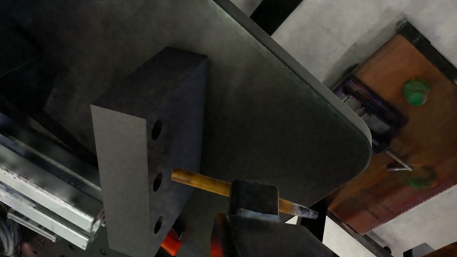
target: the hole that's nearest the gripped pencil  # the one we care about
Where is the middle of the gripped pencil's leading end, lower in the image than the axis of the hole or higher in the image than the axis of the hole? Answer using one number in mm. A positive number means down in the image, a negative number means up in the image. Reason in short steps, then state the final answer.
Leading end at [171, 173], hole at [157, 182]
Gap along the axis ≈ 6.4 mm
Pushed straight in, it lands at [159, 169]
Its miss has a component of 12.5 px up in the image
Scale that way ≈ 2.06 px/mm
Offset = 12.5 / 2.06 = 6.1 mm
=> -6.1
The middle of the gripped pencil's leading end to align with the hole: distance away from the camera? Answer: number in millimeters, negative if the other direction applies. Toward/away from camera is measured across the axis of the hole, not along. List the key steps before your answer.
Leading end at [171, 173], hole at [157, 182]
Gap along the axis ≈ 6.4 mm
Pushed straight in, it lands at [159, 169]
Its miss has a component of 2.1 px towards the camera
Scale that way ≈ 0.69 px/mm
Offset = 2.1 / 0.69 = 3.0 mm
=> 3.0
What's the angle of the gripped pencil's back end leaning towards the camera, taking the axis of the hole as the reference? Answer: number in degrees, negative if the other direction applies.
-7
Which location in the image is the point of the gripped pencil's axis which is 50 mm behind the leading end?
[271, 202]
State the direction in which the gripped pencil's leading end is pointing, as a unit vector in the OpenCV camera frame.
[-0.96, -0.27, 0.08]
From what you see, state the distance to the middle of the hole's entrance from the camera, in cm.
18.9 cm
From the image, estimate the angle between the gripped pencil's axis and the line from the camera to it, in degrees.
79°
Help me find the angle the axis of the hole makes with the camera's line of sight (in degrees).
70°
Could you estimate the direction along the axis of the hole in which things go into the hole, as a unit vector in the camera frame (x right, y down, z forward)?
[-0.95, -0.25, 0.20]
